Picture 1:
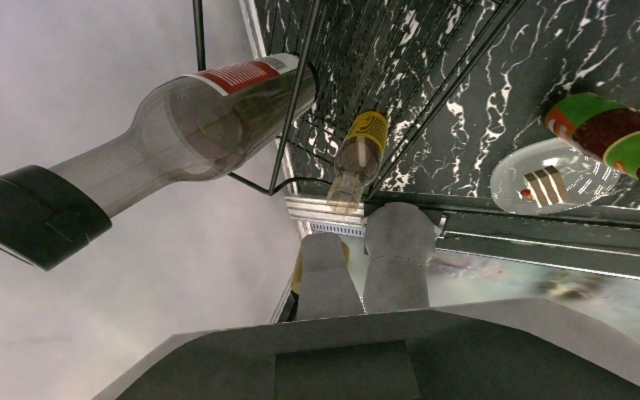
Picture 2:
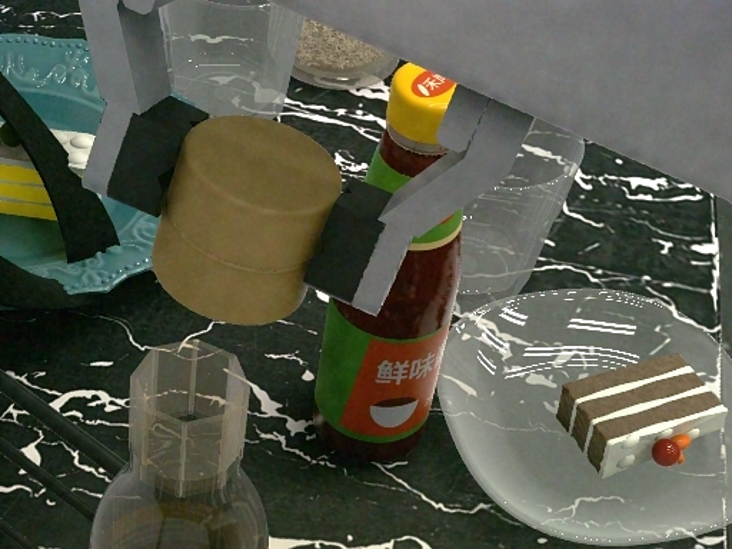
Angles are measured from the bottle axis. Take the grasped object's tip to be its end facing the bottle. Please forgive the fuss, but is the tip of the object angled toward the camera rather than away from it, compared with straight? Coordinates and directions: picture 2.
Yes
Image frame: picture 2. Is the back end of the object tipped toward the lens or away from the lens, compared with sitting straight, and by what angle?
Away from the lens, 5.4°
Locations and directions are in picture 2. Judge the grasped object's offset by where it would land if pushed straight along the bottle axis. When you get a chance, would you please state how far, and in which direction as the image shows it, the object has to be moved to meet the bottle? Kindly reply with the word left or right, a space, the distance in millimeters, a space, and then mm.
left 6 mm
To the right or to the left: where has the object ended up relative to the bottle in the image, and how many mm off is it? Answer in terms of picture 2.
To the right, 6 mm
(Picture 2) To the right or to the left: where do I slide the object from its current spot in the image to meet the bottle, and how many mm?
To the left, 6 mm
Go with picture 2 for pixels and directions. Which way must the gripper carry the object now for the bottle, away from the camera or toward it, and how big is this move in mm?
Away from the camera, 4 mm.
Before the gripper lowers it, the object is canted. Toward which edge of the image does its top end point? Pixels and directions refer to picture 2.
Right
